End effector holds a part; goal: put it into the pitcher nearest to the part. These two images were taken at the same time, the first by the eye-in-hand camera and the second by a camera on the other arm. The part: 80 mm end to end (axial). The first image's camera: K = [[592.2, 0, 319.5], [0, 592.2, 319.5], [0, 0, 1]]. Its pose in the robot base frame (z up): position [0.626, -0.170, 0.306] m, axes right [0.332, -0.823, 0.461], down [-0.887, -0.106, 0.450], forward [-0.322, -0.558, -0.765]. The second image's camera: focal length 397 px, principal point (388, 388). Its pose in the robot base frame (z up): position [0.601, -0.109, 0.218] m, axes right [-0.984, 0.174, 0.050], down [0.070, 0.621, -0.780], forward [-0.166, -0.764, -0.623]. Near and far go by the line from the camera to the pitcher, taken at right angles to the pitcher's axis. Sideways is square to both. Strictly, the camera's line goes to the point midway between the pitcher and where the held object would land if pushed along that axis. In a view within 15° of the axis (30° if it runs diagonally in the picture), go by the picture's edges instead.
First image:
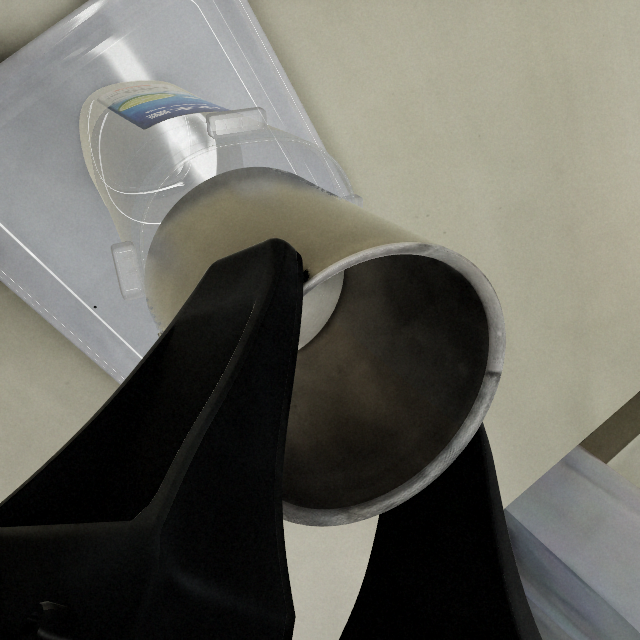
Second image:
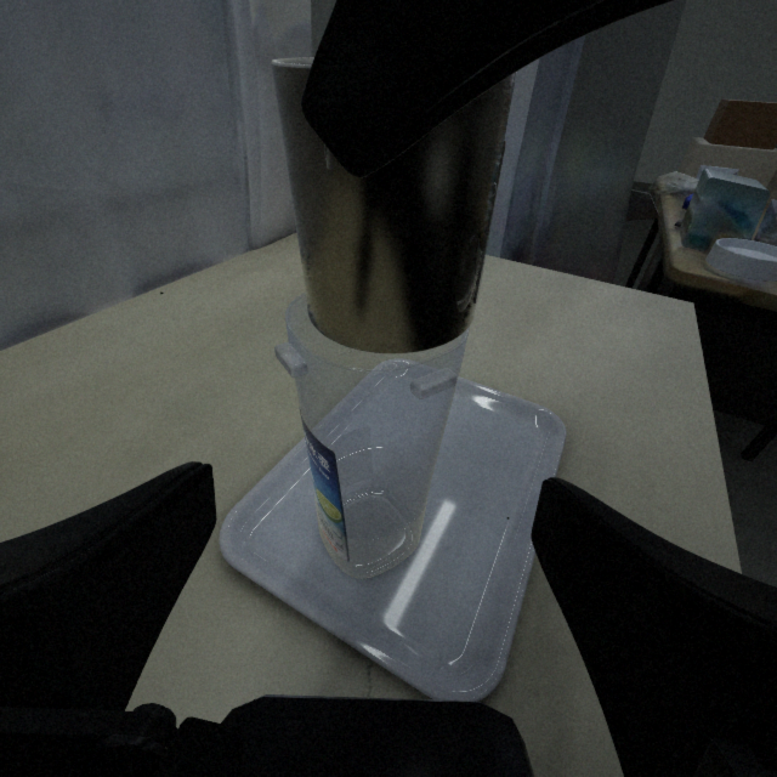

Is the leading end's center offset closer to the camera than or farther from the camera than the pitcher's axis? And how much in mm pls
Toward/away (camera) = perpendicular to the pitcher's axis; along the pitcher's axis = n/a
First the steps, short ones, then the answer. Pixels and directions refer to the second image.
The second image: leading end at (391, 305), pitcher at (376, 315)
The first image: leading end at (252, 274), pitcher at (259, 253)
Let g be the gap along the axis, d the offset away from the second image's camera, and s the offset to the right in the second image
s ≈ 6.2 mm
In the second image it looks 4.4 mm out along the axis: 0.88 g + 0.47 d - 0.01 s = 4.4
In the first image it looks 3.0 mm out along the axis: 0.52 g + 0.81 d + 0.27 s = 3.0
Solving: g = 6.4 mm, d = -2.5 mm
So: 2.5 mm closer
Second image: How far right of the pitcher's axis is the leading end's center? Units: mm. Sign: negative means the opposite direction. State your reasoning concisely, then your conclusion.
Leading end at (391, 305), pitcher at (376, 315)
Gap along the axis ≈ 6.4 mm
Pushed straight in, it lands at (390, 319)
Its miss has a component of 14.2 px right
Scale that way ≈ 2.29 px/mm
Offset = 14.2 / 2.29 = 6.2 mm
So: 6.2
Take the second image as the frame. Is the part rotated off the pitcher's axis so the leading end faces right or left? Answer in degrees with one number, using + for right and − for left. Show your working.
Leading end at (391, 305)
50 mm back along its center line: (392, 175)
If it were straight, that would be at (399, 174)
The difference has a component of 6.4 px left
At about 2.91 px/mm, that's 6.4 / 2.91 = 2.2 mm
Its tail end leans asin(2.2 / 50) = 3° that way, so its leading end points right
So: 3
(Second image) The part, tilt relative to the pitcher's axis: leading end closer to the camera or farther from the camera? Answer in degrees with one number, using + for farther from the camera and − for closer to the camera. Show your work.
If it were straight, the part would be seen about 63° from end-on
It's seen about 60° from end-on
Its tail end leans 63 - 60 = 3° closer to the camera, so its leading end points farther from the camera
So: 3
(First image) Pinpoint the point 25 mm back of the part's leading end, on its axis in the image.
(282, 302)
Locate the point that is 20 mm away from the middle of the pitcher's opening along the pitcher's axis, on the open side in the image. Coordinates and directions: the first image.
(284, 276)
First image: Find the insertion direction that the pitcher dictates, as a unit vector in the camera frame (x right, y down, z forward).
[-0.46, -0.45, 0.77]
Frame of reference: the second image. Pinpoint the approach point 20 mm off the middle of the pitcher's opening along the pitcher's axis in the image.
(378, 271)
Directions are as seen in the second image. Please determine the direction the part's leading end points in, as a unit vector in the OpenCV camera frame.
[-0.01, 0.75, 0.66]
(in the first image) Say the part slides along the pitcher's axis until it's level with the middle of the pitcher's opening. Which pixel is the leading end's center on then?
(245, 266)
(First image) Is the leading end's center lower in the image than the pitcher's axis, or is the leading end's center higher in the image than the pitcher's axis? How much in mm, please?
6.7 mm lower
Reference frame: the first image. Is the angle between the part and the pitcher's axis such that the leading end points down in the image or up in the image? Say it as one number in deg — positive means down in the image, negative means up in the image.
1
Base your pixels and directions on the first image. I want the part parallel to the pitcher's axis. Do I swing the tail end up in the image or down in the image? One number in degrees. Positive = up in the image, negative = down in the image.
-1
